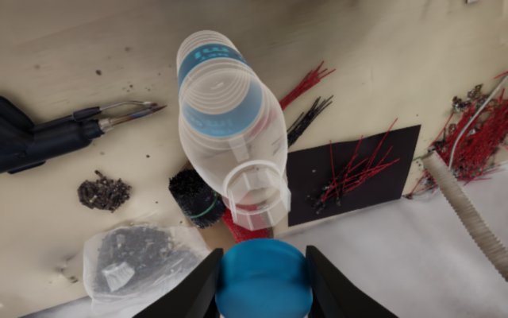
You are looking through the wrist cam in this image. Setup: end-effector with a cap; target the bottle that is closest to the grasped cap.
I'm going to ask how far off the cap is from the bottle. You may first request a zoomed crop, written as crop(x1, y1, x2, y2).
crop(150, 118, 350, 318)
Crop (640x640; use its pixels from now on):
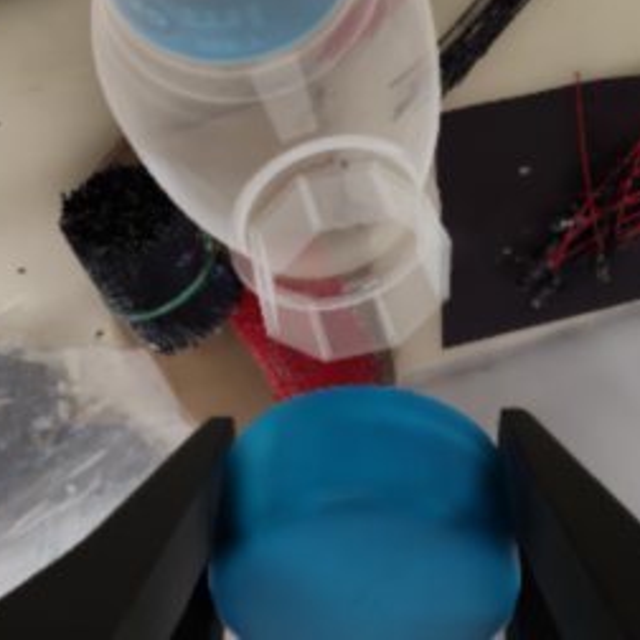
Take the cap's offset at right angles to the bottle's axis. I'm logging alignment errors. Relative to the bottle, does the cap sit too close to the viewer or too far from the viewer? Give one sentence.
It sits too far from the viewer.
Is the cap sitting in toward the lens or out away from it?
out
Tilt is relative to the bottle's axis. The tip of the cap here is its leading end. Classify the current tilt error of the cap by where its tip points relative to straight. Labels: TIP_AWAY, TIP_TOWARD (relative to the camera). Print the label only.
TIP_AWAY
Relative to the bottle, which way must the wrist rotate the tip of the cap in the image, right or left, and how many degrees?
Left, 13 degrees
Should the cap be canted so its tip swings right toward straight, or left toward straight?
Left
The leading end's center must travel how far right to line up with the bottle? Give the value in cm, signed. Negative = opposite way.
+0.72
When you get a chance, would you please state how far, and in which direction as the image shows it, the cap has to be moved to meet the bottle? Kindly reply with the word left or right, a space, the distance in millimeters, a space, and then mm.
right 7.2 mm
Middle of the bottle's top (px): x=358, y=289
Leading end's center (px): x=363, y=485
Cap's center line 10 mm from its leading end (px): x=363, y=564
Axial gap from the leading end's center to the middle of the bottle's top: 2.34 cm
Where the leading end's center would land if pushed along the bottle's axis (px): x=318, y=337
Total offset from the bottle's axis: 0.95 cm
